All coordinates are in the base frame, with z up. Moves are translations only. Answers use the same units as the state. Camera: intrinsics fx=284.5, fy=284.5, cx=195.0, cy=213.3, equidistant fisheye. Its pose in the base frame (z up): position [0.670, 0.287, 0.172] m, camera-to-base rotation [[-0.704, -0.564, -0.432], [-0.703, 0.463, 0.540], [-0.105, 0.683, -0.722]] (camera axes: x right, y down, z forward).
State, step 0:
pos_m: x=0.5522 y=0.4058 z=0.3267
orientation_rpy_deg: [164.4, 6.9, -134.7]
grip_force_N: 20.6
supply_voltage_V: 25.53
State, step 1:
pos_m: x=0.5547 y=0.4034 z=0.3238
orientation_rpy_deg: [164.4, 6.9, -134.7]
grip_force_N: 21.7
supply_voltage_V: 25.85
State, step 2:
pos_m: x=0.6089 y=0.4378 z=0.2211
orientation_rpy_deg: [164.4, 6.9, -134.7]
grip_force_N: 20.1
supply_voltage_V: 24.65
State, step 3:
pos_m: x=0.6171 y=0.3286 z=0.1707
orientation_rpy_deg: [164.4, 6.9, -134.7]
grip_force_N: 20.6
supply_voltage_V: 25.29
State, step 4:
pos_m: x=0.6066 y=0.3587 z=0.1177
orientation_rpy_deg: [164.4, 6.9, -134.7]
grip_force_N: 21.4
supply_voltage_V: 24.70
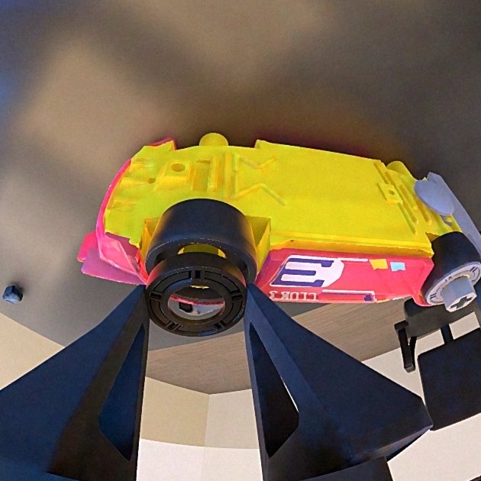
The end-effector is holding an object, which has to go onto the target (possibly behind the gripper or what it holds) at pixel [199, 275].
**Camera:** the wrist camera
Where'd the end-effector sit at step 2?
x=0.6089 y=0.4378 z=0.2211

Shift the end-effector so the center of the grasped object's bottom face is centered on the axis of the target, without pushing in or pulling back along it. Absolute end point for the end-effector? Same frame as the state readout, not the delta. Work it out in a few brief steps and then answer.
Now at x=0.6066 y=0.3587 z=0.1177
Move by x=-0.0017 y=0.0011 z=0.0000
x: 0.6066 - 0.0017 = 0.6049
y: 0.3587 + 0.0011 = 0.3598
z: 0.1177 + 0.0000 = 0.1177
Final answer: x=0.6049 y=0.3598 z=0.1177
